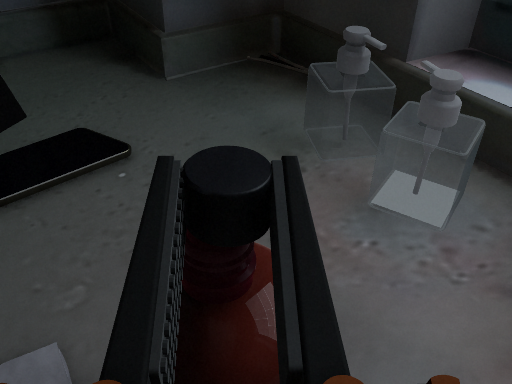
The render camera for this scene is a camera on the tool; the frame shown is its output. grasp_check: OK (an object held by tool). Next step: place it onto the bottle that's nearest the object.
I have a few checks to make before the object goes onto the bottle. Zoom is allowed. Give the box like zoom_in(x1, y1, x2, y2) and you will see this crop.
zoom_in(160, 140, 320, 300)
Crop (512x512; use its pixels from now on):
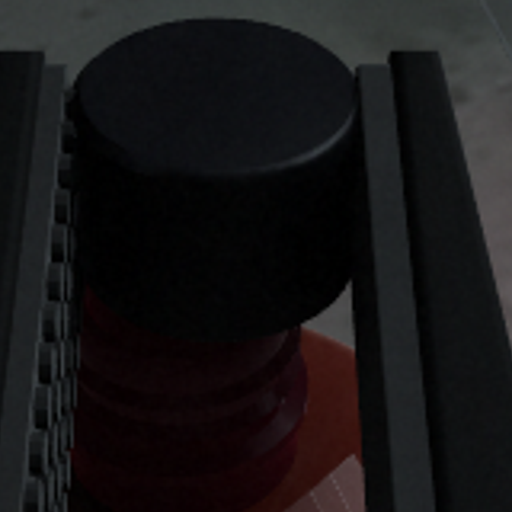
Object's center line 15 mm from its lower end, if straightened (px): (216,122)
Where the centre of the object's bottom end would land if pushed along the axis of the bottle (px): (219,297)
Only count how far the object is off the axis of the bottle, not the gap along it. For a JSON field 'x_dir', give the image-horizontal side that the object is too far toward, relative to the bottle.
right
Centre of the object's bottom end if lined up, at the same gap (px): (175,240)
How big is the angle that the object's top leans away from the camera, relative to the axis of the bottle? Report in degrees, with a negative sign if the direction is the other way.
0
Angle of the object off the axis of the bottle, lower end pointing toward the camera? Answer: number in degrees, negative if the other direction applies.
0
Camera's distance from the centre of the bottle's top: 15.9 cm
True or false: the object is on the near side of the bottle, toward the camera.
True
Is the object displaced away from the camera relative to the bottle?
No
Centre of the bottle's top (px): (177,285)
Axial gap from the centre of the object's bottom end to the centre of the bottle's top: 0.006 m
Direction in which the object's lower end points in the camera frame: [-0.03, 0.81, 0.59]
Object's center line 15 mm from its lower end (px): (218,121)
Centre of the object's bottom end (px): (218,252)
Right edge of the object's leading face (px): (356,249)
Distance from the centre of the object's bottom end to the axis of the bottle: 0.005 m
